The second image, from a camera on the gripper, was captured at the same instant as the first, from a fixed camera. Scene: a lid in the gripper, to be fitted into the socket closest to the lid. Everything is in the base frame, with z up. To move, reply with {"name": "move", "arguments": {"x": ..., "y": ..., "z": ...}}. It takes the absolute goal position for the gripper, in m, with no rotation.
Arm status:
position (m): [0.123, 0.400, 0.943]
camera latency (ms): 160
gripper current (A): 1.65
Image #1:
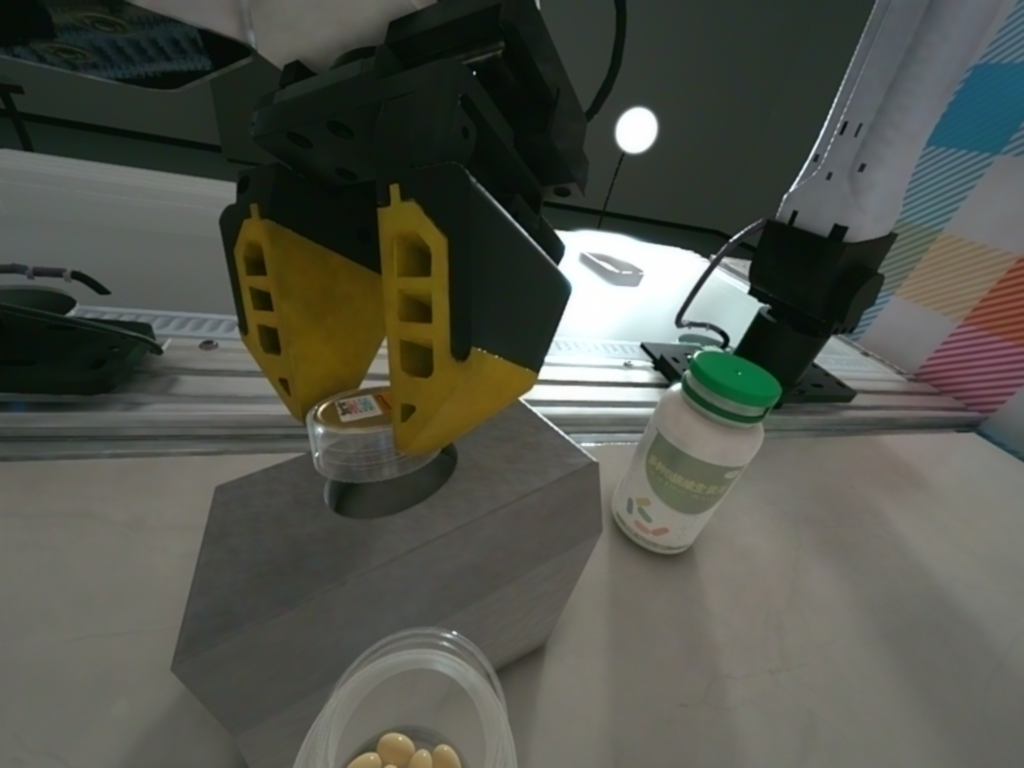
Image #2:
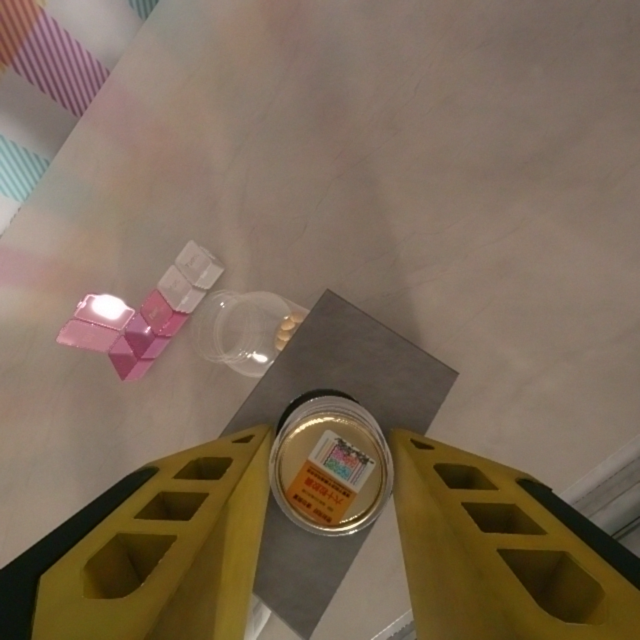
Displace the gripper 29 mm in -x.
{"name": "move", "arguments": {"x": 0.094, "y": 0.400, "z": 0.943}}
